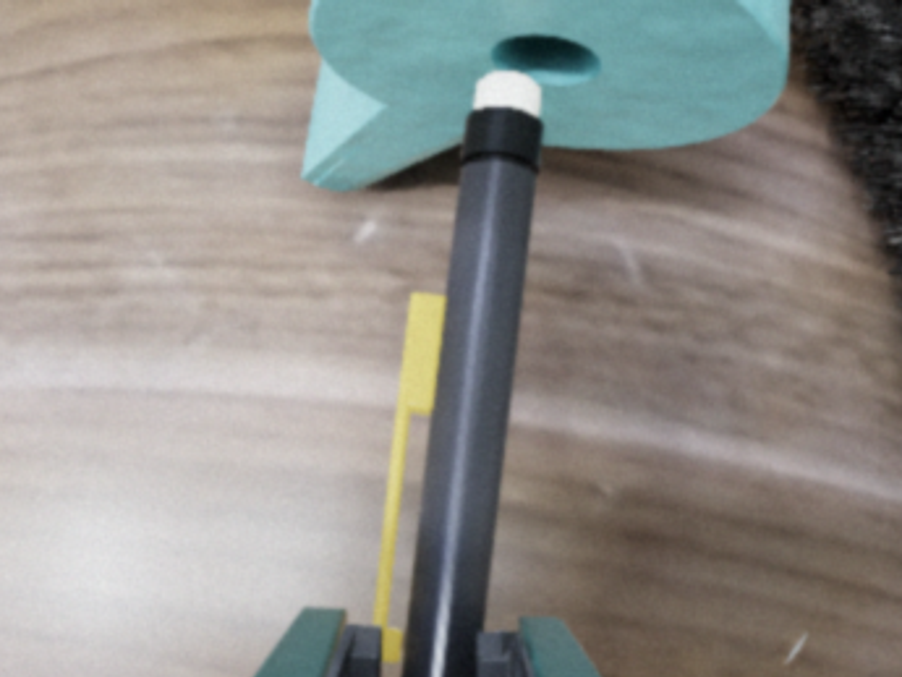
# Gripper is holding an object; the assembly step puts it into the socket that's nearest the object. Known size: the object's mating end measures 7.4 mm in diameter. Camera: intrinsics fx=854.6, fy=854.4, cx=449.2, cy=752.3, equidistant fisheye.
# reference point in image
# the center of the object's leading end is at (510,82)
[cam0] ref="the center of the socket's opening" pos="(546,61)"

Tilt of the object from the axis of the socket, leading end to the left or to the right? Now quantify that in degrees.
0 deg
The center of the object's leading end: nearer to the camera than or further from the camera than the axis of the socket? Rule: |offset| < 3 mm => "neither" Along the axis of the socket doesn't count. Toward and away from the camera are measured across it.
neither
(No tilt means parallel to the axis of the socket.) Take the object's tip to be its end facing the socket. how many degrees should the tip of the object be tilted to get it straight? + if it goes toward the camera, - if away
+3°
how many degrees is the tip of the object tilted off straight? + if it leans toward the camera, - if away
-3°
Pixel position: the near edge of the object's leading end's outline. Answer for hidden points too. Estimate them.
(511,67)
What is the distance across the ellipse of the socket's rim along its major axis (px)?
112
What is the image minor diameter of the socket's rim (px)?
49
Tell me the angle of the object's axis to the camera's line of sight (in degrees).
59
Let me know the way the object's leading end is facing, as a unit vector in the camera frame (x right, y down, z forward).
[0.11, -0.96, -0.25]
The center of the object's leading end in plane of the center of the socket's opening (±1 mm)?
no
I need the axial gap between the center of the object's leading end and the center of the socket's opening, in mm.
3
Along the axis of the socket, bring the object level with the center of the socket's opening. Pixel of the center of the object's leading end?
(513,58)
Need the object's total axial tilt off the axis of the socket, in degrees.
3
